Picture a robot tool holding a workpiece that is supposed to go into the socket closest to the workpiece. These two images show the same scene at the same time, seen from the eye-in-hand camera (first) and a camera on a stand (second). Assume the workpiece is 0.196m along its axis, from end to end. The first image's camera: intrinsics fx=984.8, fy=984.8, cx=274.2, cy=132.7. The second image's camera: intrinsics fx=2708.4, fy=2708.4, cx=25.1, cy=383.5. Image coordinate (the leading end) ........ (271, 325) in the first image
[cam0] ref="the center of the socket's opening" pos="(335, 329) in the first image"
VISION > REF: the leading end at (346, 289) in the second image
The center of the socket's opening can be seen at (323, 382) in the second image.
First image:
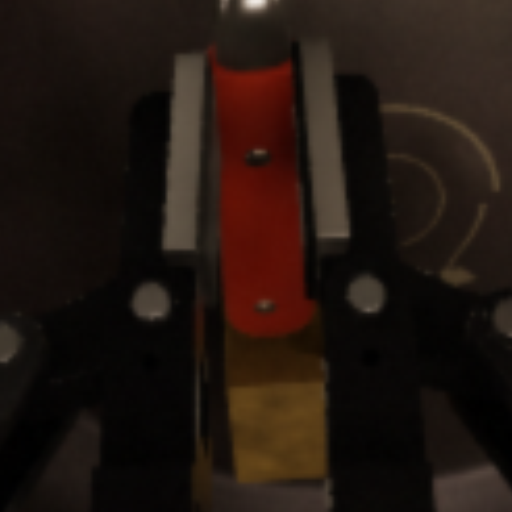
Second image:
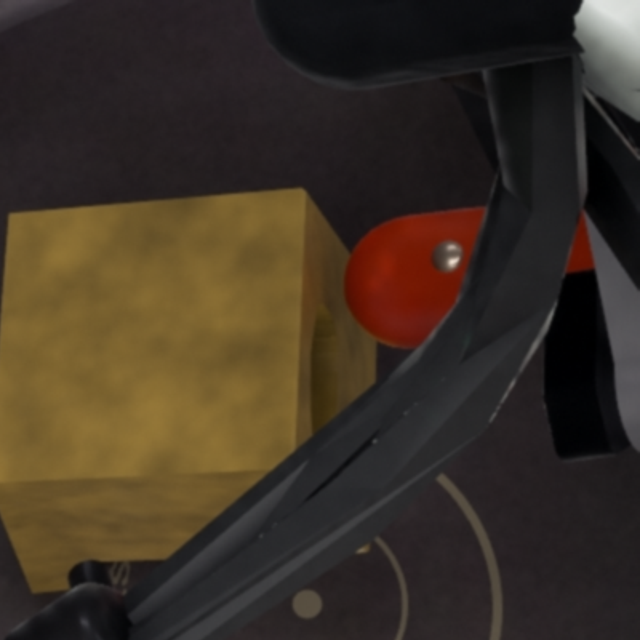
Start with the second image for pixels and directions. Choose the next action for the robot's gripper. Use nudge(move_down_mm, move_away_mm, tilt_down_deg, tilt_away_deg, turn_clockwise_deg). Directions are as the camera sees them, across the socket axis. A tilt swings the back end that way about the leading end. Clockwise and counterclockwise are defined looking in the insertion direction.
nudge(13.2, -5.7, 3, 4, 0)
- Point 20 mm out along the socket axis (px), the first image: (337, 277)
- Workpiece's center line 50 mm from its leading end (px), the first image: (261, 194)
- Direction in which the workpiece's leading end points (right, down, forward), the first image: [0.03, 0.63, 0.77]
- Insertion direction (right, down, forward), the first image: [0.02, 0.70, 0.72]
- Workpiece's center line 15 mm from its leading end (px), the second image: (445, 277)
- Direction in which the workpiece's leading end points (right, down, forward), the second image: [-0.89, 0.10, 0.44]
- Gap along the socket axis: 3 mm
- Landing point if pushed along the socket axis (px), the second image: (328, 290)
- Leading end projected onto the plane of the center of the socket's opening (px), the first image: (271, 332)
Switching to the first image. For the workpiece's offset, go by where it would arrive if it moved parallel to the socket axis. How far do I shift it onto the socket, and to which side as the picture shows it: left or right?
14 mm to the right
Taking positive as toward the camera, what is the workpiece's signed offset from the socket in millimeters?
+1 mm
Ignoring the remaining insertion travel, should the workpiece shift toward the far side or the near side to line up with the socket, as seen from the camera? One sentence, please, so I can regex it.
It should shift toward the far side.
